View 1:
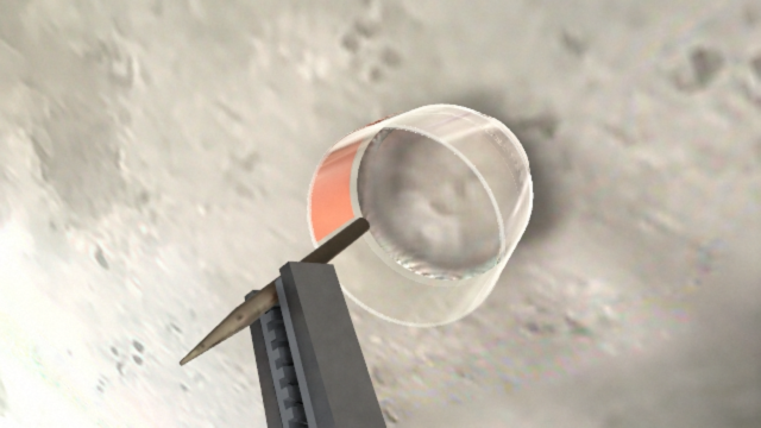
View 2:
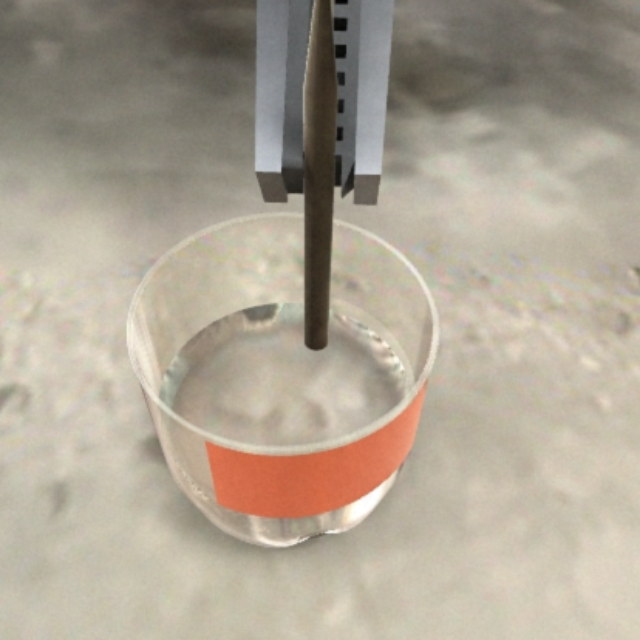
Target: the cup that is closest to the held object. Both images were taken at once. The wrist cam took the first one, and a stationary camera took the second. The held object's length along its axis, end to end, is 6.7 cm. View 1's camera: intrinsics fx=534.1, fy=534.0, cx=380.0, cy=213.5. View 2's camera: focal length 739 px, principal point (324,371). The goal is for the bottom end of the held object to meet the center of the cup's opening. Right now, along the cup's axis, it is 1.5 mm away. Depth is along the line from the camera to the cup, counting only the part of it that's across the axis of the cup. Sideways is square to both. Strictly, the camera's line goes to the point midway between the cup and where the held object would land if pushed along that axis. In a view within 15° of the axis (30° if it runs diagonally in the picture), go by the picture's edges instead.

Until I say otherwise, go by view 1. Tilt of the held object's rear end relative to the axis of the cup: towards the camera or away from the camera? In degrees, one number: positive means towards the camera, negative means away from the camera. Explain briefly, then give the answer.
Leading end at (363,224)
50 mm back along its center line: (245,314)
If it were straight, that would be at (242,312)
The difference has a component of 1.1 px towards the camera
At about 3.25 px/mm, that's 1.1 / 3.25 = 0.3 mm
Its rear end leans asin(0.3 / 50) = 0° that way
Answer: 0

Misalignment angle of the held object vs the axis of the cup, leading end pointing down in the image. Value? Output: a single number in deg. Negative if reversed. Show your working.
Leading end at (363,224)
50 mm back along its center line: (245,314)
If it were straight, that would be at (242,312)
The difference has a component of 2.7 px down in the image
At about 5.02 px/mm, that's 2.7 / 5.02 = 0.5 mm
Its rear end leans asin(0.5 / 50) = 1° that way, so its leading end points up in the image
Answer: -1

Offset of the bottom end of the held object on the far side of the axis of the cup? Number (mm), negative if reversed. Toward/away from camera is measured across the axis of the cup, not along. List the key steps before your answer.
View 1: leading end at (363,224), cup at (396,232)
View 2: leading end at (316,342), cup at (283,316)
Let g be the gap along the axis, d the offset away from view 1's camera, and s the offset downward in view 1
s ≈ -7.4 mm
In view 1 it looks 5.7 mm out along the axis: 0.56 g + 0.83 d + 0.04 s = 5.7
In view 2 it looks -4.9 mm out along the axis: 0.65 g - 0.05 d + 0.76 s = -4.9
Solving: g = 1.6 mm, d = 6.2 mm
Answer: 6.2
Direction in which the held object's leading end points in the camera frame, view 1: [0.44, -0.34, 0.83]
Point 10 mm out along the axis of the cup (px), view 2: (282,279)
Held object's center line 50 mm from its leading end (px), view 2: (320,95)
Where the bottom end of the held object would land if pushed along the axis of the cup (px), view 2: (316,347)
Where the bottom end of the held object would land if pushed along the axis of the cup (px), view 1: (365,222)
